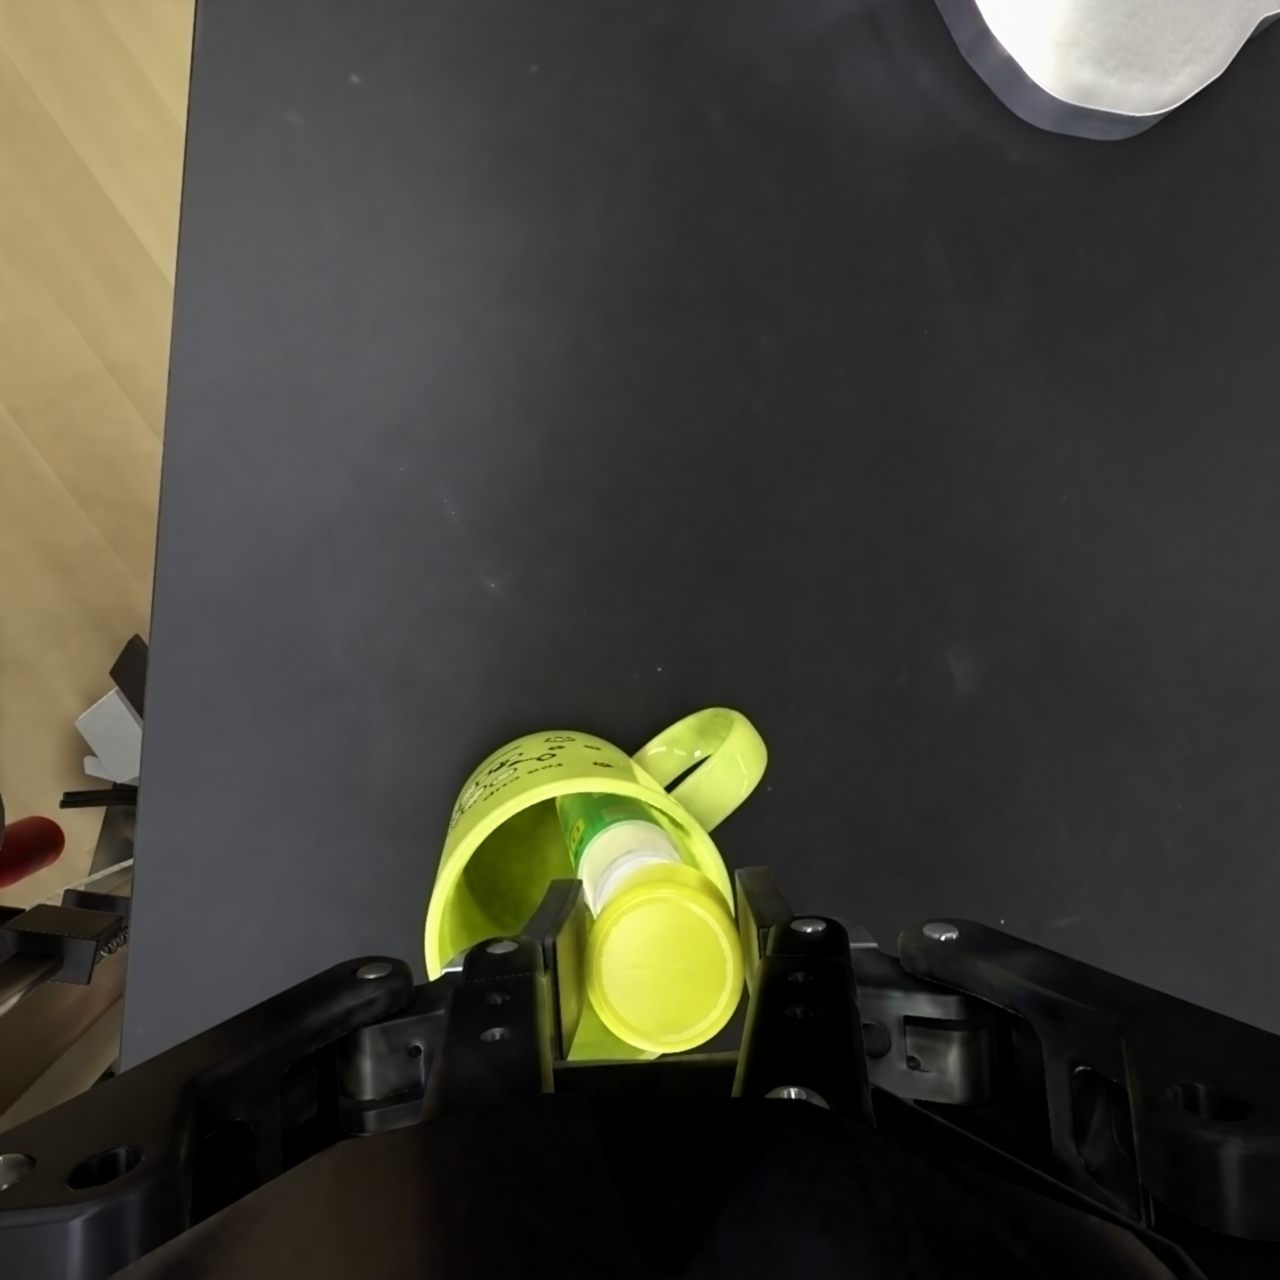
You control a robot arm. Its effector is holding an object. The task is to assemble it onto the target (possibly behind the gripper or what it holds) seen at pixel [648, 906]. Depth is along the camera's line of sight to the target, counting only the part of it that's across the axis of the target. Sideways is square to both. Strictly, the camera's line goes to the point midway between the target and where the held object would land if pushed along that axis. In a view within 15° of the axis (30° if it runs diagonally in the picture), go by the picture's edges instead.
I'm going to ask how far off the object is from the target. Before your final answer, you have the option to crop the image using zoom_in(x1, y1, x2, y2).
zoom_in(550, 760, 810, 1020)
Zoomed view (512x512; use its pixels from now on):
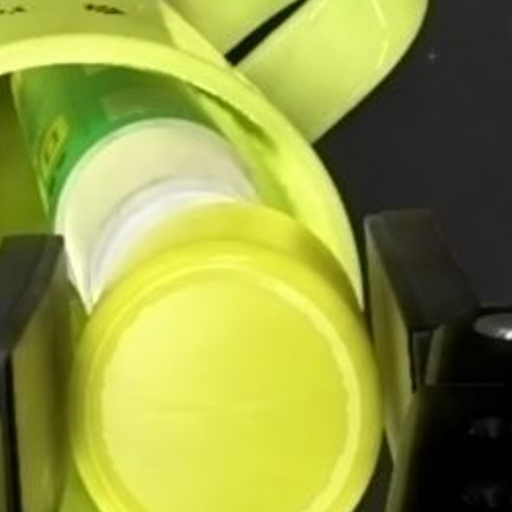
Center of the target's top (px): [193, 289]
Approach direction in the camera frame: [-0.18, -0.04, 0.98]
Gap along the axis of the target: 20 mm
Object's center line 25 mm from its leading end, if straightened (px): [285, 447]
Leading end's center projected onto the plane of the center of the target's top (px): [194, 275]
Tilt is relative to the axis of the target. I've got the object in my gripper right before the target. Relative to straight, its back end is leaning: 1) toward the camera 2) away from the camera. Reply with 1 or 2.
1
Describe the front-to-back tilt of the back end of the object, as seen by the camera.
Leaning toward the camera
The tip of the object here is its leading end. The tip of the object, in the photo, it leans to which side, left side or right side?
right
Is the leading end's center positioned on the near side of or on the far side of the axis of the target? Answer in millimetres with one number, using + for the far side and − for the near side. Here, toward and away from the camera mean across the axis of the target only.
-2
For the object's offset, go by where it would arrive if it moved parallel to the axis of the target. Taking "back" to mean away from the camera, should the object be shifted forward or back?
back
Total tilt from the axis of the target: 18 deg
